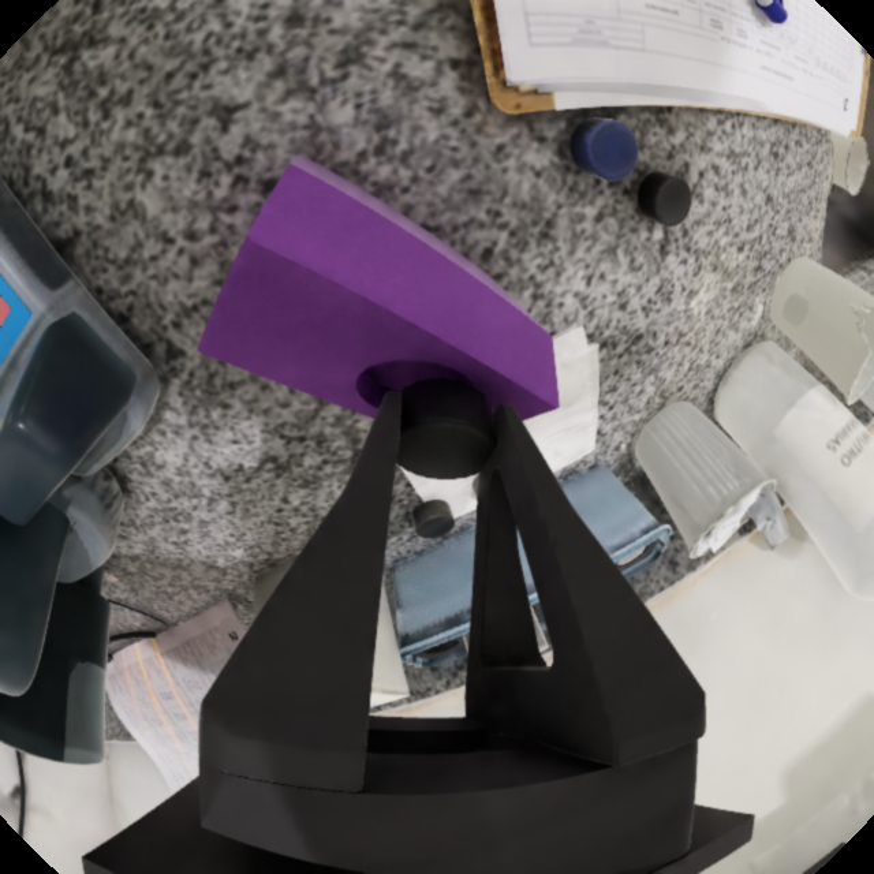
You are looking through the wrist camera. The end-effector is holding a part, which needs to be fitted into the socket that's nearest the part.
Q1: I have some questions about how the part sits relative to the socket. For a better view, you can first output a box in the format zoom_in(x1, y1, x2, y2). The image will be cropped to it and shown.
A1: zoom_in(220, 270, 550, 600)
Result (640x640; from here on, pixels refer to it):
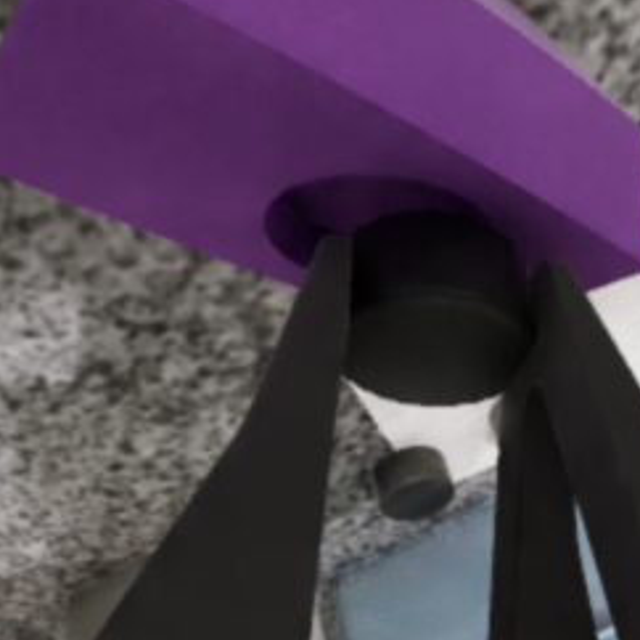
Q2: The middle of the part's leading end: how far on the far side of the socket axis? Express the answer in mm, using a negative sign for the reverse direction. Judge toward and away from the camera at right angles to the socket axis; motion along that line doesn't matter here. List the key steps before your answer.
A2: Leading end at [430, 275], socket at [380, 238]
Gap along the axis ≈ 3.6 mm
Pushed straight in, it lands at [431, 251]
Its miss has a component of 8.8 px away from the camera
Scale that way ≈ 3.56 px/mm
Offset = 8.8 / 3.56 = 2.5 mm
So: 2.5
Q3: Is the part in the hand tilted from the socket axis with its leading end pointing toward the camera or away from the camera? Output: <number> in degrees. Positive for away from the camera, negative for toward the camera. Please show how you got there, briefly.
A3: If it were straight, the part would be seen about 64° from end-on
It's seen about 51° from end-on
Its back end leans 64 - 51 = 13° toward the camera, so its leading end points away from the camera
So: 13
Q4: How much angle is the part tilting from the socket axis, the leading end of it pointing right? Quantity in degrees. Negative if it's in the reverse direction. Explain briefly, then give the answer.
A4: Leading end at [430, 275]
10 mm back along its center line: [430, 337]
If it were straight, that would be at [426, 345]
The difference has a component of 2.9 px right
At about 7.91 px/mm, that's 2.9 / 7.91 = 0.4 mm
Its back end leans asin(0.4 / 10) = 2° that way, so its leading end points left
So: -2
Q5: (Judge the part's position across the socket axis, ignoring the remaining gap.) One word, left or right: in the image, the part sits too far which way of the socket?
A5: right
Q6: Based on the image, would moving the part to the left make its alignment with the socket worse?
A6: No
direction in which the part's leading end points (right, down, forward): [0.01, -0.81, 0.58]
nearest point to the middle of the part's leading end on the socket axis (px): [378, 263]
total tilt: 13 deg
